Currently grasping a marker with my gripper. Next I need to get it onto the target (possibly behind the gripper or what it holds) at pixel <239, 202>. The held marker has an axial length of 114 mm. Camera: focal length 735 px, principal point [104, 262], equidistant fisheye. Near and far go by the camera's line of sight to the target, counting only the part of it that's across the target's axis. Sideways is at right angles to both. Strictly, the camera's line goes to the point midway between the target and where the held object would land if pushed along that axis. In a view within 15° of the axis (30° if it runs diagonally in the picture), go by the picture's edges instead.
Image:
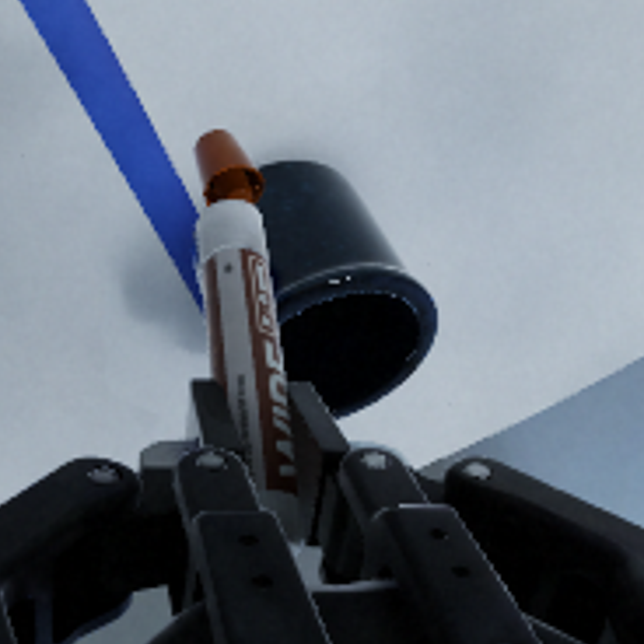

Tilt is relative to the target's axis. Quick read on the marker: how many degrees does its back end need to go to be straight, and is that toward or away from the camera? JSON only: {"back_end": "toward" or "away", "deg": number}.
{"back_end": "toward", "deg": 3.5}

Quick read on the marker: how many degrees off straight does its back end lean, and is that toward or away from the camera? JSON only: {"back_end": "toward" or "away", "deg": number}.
{"back_end": "away", "deg": 3.5}

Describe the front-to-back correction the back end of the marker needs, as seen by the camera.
Leaning toward the camera

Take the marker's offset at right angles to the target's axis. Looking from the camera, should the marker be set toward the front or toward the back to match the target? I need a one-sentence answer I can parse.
It should be set toward the back.

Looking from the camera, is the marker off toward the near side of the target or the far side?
Near side

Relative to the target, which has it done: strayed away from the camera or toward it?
toward

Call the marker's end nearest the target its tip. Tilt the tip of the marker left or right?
Left

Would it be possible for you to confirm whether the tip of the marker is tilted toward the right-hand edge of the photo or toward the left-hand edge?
It is tilted toward the right-hand edge.

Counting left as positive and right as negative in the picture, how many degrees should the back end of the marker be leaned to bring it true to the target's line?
-10.8°

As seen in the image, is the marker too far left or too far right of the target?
Too far left

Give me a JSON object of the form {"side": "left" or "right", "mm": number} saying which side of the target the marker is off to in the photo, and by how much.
{"side": "left", "mm": 4.9}
